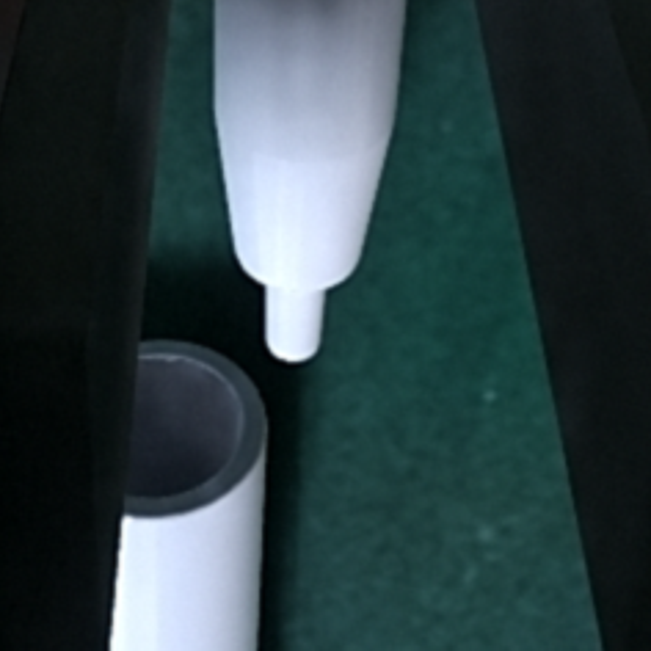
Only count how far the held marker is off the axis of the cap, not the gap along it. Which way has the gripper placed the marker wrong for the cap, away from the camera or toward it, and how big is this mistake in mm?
Toward the camera, 6 mm.
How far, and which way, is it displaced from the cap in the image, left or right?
9 mm right
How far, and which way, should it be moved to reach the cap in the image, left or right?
9 mm left
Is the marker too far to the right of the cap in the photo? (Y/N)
Y
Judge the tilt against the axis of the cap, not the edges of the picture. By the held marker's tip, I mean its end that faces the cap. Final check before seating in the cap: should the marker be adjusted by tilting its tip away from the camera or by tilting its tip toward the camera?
It should be adjusted by tilting its tip 2° away from the camera.
